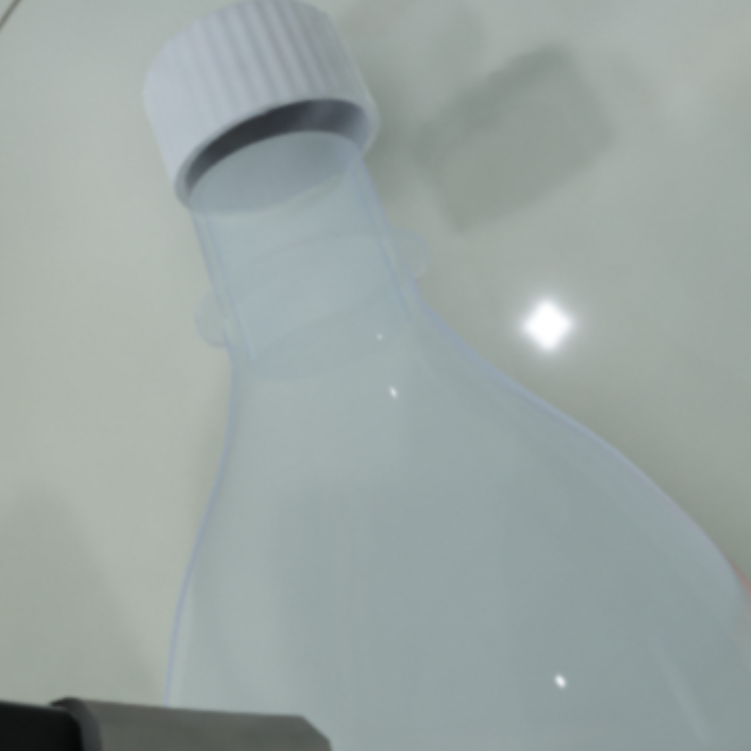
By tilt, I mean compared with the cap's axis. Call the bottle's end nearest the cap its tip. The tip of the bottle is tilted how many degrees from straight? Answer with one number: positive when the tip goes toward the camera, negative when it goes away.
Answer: -3.0°
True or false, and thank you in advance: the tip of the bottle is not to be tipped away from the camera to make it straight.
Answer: True
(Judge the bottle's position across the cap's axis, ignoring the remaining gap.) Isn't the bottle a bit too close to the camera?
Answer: No
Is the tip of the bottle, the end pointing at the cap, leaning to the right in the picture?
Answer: Yes
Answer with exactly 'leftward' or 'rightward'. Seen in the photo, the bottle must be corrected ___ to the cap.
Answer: rightward
